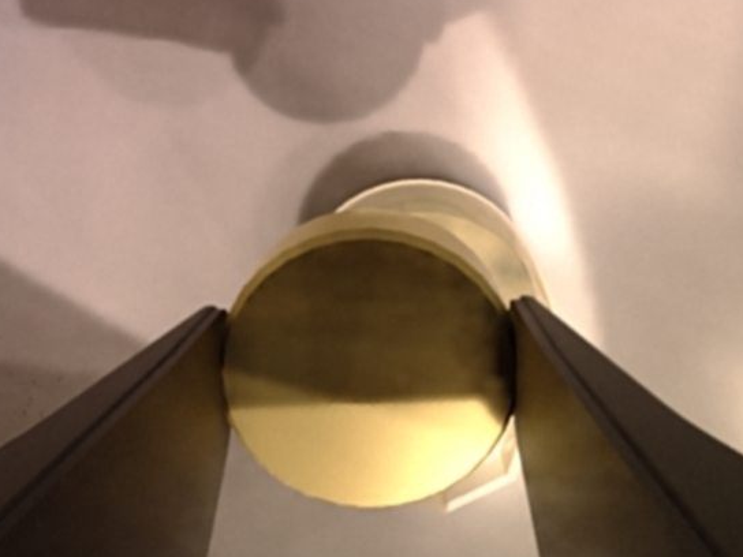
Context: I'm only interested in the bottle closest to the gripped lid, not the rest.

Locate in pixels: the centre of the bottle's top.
[432, 424]
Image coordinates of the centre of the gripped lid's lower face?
[370, 341]
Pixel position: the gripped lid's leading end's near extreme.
[363, 208]
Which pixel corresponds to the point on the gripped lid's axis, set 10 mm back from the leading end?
[368, 378]
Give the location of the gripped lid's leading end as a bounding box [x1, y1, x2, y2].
[233, 208, 508, 465]
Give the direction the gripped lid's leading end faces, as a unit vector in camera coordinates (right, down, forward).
[0.02, -0.21, 0.98]
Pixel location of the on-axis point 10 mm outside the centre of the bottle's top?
[436, 470]
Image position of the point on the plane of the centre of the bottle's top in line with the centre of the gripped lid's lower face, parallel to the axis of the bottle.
[371, 326]
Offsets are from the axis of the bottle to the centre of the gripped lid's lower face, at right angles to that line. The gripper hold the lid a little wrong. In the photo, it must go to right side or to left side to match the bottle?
Right side
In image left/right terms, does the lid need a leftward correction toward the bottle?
No
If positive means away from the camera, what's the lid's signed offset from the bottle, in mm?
-16.2 mm
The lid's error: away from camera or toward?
Toward the camera.
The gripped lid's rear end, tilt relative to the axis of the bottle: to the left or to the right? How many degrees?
0 degrees
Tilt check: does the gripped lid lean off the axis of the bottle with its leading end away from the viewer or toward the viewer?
away
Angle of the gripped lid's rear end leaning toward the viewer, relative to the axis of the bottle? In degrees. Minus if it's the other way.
4
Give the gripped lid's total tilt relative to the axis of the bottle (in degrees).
4 degrees
